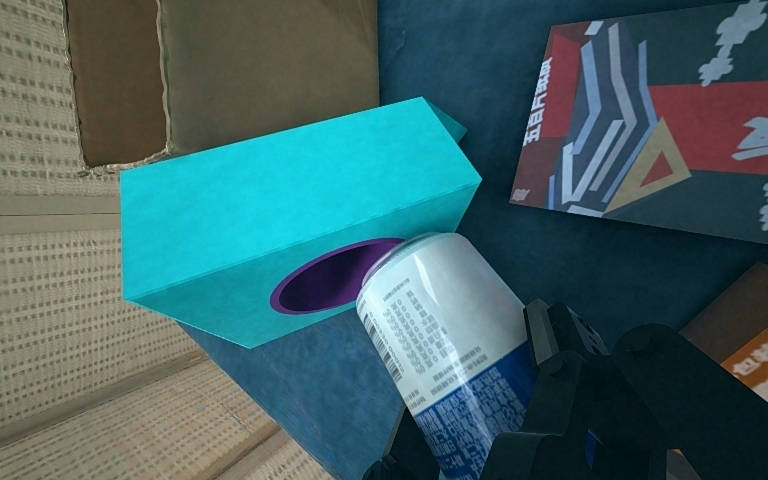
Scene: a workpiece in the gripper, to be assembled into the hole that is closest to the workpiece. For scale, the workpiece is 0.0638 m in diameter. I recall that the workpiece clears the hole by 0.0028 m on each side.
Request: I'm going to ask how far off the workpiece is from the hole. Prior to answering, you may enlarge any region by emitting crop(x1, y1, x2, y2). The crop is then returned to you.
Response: crop(240, 20, 700, 480)
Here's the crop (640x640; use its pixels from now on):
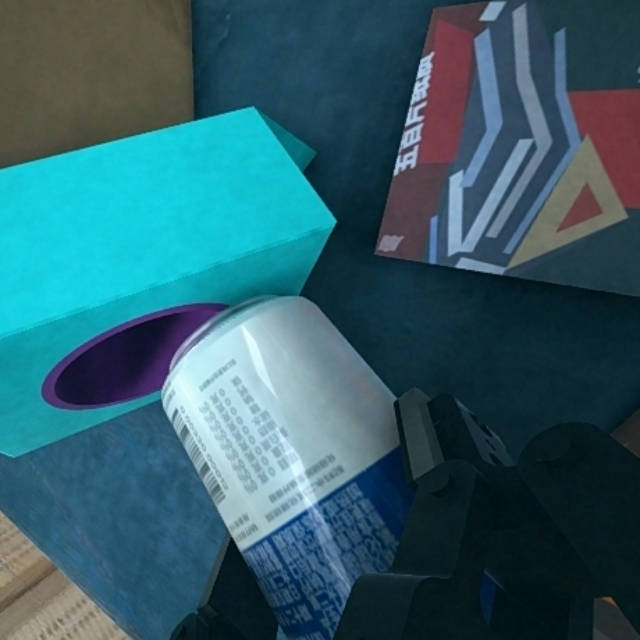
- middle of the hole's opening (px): [150, 362]
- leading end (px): [228, 339]
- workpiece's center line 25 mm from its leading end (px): [267, 397]
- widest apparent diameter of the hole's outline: 192 px
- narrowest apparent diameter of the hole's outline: 67 px
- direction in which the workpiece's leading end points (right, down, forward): [-0.50, -0.73, 0.47]
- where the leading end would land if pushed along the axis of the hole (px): [221, 326]
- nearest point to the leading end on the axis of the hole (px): [155, 376]
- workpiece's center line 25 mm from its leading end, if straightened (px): [259, 402]
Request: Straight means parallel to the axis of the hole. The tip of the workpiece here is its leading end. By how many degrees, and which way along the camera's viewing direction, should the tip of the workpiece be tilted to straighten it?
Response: 3.9° toward the camera
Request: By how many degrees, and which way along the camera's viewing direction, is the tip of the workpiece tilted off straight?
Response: 3.9° away from the camera
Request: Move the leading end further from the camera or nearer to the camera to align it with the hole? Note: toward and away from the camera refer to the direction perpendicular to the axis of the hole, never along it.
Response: further
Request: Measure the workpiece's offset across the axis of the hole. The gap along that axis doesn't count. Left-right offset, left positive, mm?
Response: -29.7 mm
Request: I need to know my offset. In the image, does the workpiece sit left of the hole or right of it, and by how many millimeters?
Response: Right of it, 29.7 mm
